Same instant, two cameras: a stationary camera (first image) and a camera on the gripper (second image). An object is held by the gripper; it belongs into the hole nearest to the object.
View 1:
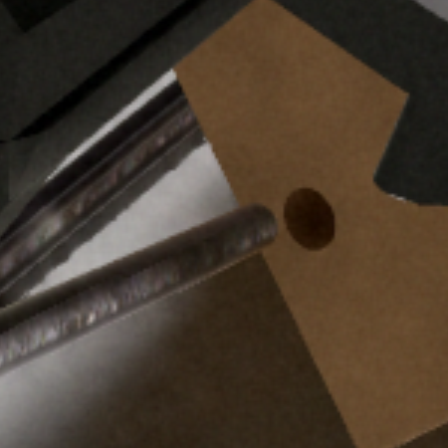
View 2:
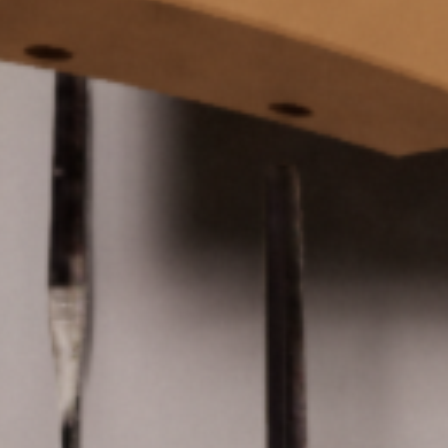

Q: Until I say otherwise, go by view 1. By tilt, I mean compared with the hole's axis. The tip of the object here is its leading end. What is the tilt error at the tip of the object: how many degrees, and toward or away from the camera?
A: 16.5° away from the camera

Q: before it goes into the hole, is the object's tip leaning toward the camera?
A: no

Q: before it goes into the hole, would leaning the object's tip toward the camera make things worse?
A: no

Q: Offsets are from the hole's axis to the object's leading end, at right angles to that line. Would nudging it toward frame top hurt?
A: Yes

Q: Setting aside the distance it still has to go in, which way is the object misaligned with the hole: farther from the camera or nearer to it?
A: Nearer

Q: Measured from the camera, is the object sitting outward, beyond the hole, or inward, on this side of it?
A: Inward
